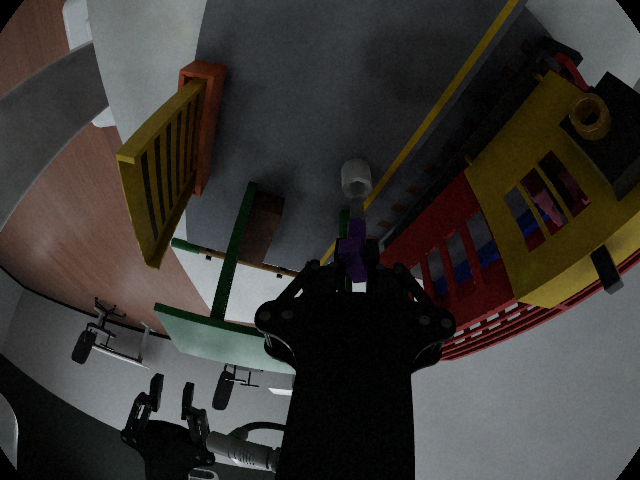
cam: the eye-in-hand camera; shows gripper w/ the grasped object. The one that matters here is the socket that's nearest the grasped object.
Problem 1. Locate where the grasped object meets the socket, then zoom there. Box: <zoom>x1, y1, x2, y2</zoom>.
<zoom>310, 150, 410, 250</zoom>
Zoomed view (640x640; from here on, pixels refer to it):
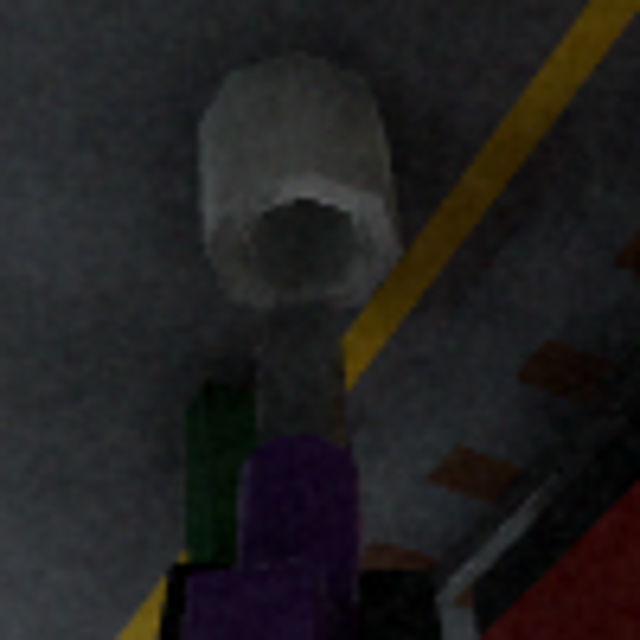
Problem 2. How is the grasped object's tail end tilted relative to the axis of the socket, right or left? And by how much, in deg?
Left, 4 degrees
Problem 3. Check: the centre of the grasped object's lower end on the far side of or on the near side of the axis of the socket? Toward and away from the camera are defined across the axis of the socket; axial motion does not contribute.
Far side
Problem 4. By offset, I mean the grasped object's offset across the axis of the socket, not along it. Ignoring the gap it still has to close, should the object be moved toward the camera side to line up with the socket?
Yes
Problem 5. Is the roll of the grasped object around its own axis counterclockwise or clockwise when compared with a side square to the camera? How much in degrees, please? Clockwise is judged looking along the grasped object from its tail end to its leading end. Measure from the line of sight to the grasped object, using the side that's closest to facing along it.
Can't tell exactly from this view: somewhere between 13 degrees clockwise and 17 degrees counterclockwise. I'd look again from closer, or from another side.
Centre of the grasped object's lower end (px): (303, 317)
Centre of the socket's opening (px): (304, 250)
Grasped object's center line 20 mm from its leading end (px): (302, 444)
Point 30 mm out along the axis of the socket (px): (319, 438)
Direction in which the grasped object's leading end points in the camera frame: [0.11, -0.79, 0.61]
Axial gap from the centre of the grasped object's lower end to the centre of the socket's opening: 8 mm
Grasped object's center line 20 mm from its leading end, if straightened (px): (313, 445)
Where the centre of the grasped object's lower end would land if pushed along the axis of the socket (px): (300, 270)
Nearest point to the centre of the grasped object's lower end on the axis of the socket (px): (308, 296)
